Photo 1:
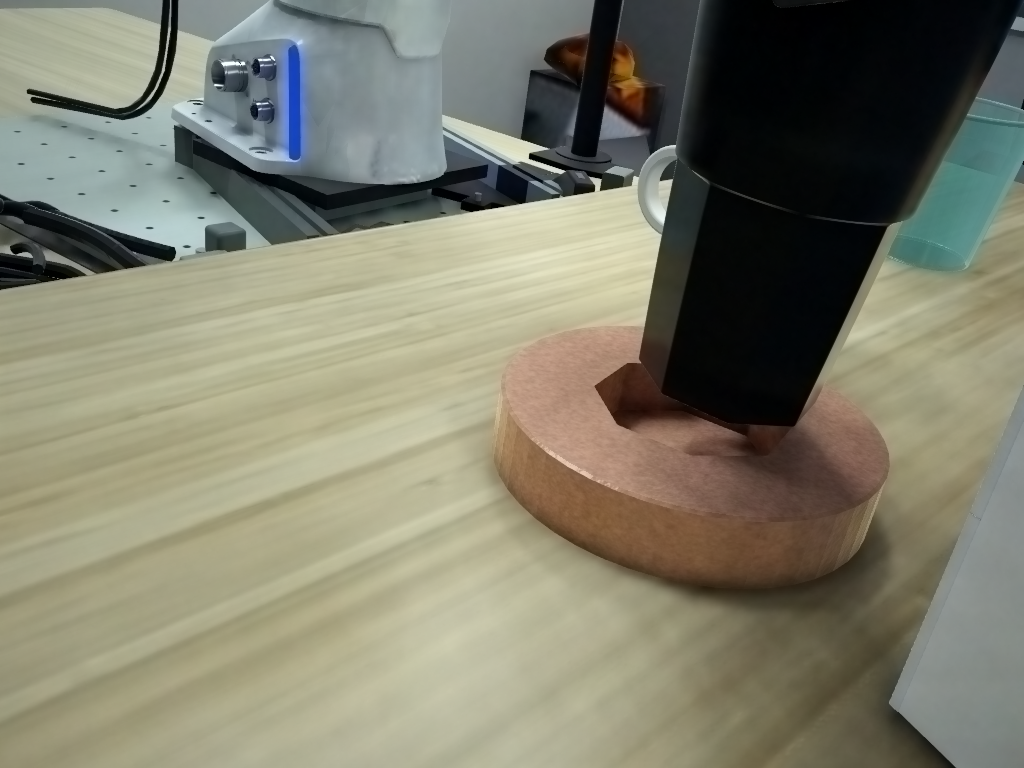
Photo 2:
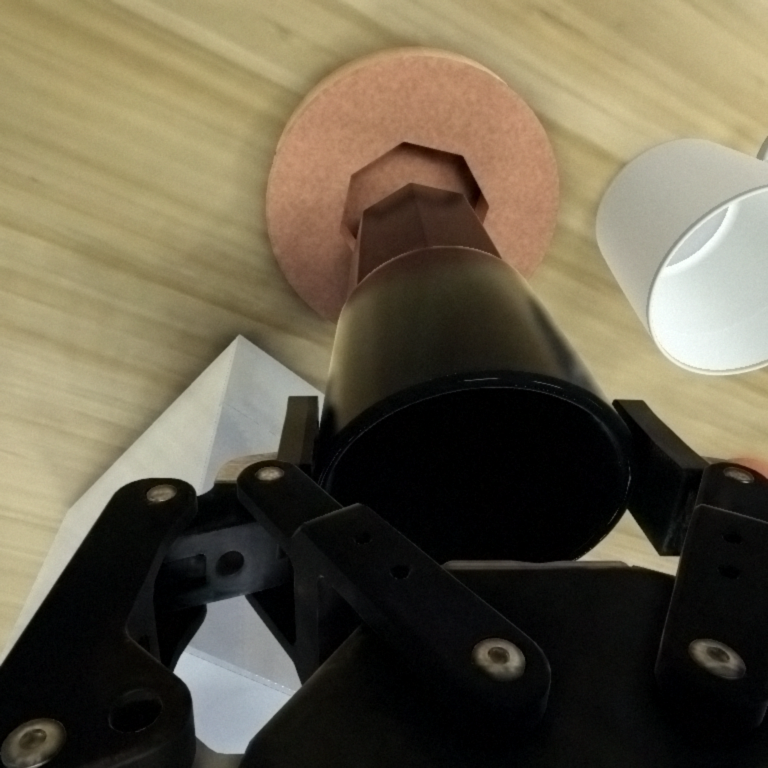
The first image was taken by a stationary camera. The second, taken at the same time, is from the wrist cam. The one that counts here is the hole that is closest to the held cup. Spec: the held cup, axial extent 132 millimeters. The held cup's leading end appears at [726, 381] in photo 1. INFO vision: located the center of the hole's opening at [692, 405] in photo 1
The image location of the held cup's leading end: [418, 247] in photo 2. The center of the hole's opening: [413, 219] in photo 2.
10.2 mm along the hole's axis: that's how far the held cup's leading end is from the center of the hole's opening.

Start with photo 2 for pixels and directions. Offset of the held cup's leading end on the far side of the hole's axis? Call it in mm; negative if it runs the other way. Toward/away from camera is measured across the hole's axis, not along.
+7.8
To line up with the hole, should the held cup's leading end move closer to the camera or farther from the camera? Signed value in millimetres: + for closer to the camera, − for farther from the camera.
+7.8
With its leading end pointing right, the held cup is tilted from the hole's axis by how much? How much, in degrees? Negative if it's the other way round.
+1.0
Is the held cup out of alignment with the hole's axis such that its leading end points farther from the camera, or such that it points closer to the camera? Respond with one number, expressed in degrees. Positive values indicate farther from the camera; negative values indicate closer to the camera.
-2.9
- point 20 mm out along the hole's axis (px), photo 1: [707, 347]
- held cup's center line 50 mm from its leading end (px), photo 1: [777, 224]
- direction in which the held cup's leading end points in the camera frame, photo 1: [-0.18, 0.86, 0.47]
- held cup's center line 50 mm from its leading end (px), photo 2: [433, 316]
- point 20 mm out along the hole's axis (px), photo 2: [419, 238]
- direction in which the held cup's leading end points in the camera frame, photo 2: [-0.06, -0.63, 0.78]
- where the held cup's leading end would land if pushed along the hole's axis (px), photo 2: [416, 237]
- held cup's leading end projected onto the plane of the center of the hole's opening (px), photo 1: [718, 411]
